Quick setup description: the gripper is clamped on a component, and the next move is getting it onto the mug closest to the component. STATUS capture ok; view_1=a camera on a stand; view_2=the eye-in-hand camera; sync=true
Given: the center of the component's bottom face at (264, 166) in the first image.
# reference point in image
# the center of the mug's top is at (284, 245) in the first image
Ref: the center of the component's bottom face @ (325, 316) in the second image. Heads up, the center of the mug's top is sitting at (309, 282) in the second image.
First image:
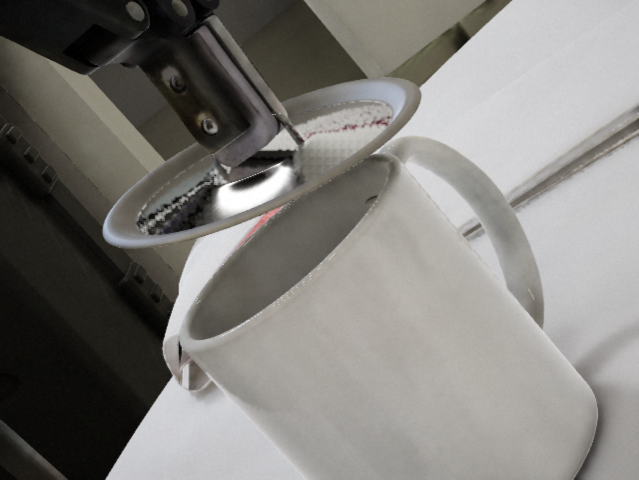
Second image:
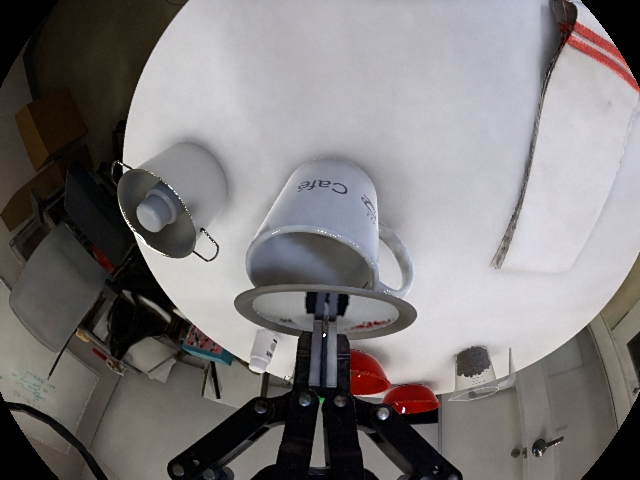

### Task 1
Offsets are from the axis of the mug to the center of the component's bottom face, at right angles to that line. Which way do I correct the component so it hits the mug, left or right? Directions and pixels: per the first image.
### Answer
left
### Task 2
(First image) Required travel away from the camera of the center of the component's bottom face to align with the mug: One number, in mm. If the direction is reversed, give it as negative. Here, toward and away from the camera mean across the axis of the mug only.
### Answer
-8
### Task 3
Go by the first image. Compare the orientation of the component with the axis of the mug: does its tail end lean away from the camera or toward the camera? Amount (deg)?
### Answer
5° toward
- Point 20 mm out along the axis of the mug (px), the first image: (238, 194)
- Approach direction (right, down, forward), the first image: [0.64, 0.73, 0.26]
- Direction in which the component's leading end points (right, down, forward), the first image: [0.40, 0.86, 0.33]
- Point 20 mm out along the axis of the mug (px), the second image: (302, 309)
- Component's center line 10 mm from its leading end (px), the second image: (323, 333)
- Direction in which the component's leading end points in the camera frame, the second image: [0.08, -0.82, 0.56]
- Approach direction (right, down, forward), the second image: [0.16, -0.64, 0.75]
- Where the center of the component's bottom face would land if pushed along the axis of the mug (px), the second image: (329, 289)
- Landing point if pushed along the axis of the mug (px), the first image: (307, 216)
